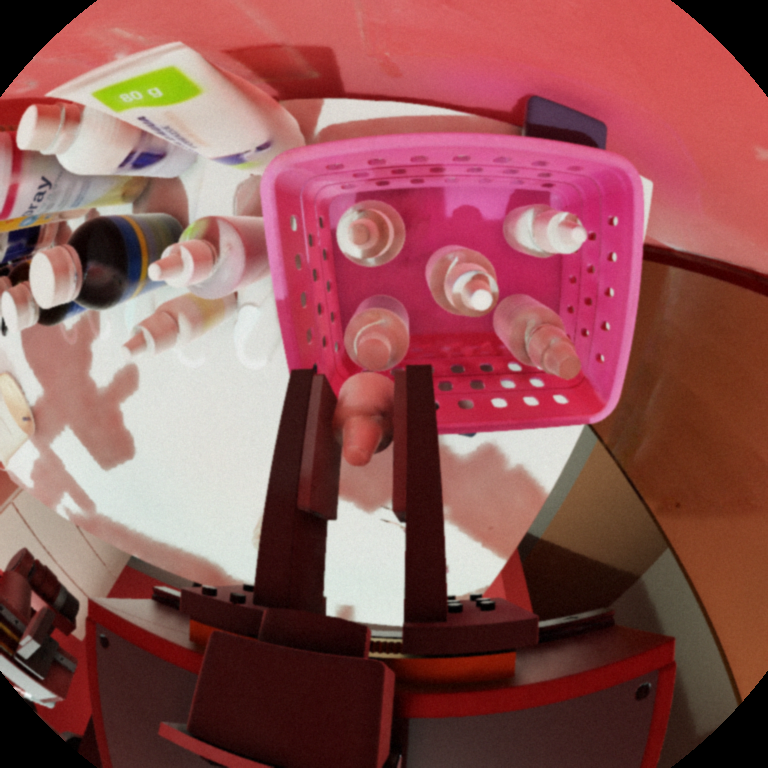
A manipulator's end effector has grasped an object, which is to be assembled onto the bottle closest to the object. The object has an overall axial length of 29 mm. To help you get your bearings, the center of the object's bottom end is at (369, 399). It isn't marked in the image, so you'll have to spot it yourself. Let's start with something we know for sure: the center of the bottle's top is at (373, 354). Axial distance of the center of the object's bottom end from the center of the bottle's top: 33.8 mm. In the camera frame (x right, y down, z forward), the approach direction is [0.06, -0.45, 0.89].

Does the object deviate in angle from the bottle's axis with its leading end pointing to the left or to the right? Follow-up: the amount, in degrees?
right, 1°
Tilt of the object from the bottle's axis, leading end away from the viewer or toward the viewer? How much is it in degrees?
toward, 1°
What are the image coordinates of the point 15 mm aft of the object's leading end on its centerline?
(363, 425)
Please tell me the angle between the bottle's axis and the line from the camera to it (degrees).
22°
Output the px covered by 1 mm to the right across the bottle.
2.4
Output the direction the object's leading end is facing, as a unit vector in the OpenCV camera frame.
[0.08, -0.46, 0.88]
